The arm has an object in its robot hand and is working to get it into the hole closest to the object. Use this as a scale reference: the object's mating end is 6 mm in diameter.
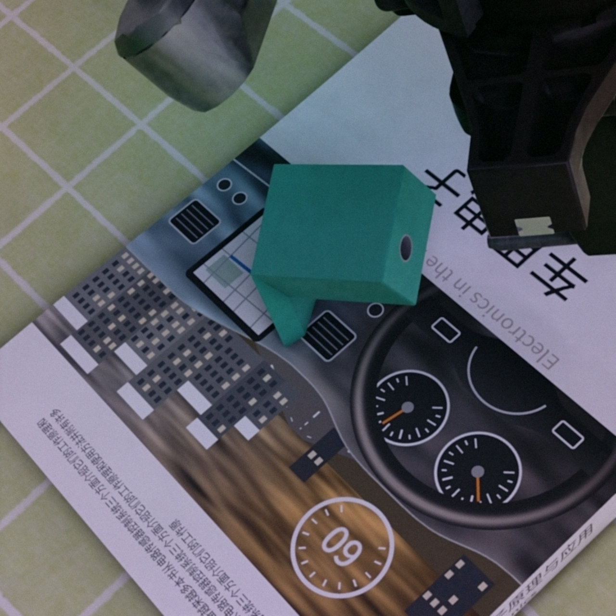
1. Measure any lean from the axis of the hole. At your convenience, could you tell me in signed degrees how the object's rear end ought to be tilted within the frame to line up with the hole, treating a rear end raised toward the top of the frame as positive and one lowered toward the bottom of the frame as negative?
-7°

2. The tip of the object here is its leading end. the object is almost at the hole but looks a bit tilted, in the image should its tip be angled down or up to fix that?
its tip should be angled up.

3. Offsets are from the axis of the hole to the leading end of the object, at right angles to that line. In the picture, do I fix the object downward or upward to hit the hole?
Fix it downward in the picture.

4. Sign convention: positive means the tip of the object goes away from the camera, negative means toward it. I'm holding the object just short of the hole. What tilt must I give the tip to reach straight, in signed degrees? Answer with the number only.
8

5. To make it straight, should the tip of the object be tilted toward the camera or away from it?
The tip should be tilted 8° away from the camera.
